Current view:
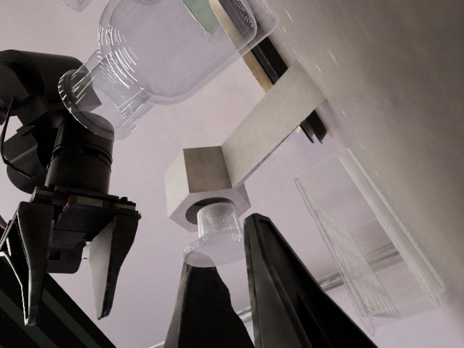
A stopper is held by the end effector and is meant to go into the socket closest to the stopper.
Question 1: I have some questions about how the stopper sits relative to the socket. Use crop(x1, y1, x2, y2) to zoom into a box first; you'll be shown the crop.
crop(180, 150, 280, 250)
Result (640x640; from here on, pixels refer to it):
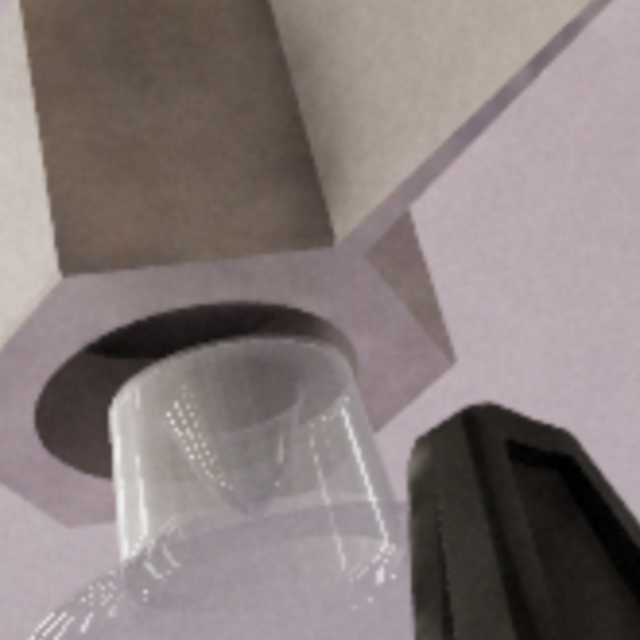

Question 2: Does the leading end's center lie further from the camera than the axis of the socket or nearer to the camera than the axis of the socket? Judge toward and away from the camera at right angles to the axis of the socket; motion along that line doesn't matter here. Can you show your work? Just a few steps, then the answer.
Leading end at (231, 396), socket at (199, 398)
Gap along the axis ≈ 3.1 mm
Pushed straight in, it lands at (224, 365)
Its miss has a component of 27.6 px nearer to the camera
Scale that way ≈ 6.31 px/mm
Offset = 27.6 / 6.31 = 4.4 mm
Final answer: nearer

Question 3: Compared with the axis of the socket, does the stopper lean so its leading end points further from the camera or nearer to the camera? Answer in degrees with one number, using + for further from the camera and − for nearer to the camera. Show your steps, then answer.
Leading end at (231, 396)
20 mm back along its center line: (280, 630)
If it were straight, that would be at (279, 621)
The difference has a component of 9.2 px further from the camera
At about 5.52 px/mm, that's 9.2 / 5.52 = 1.7 mm
Its rear end leans asin(1.7 / 20) = 5° that way, so its leading end points nearer to the camera
Final answer: -5

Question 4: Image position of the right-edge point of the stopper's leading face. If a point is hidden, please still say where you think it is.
(351, 370)

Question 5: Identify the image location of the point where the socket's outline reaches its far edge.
(216, 476)

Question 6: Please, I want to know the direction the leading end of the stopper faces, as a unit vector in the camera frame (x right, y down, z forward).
[-0.22, -0.80, 0.55]

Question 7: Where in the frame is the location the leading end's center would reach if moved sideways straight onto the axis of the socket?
(205, 429)

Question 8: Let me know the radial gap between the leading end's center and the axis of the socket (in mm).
5.1 mm
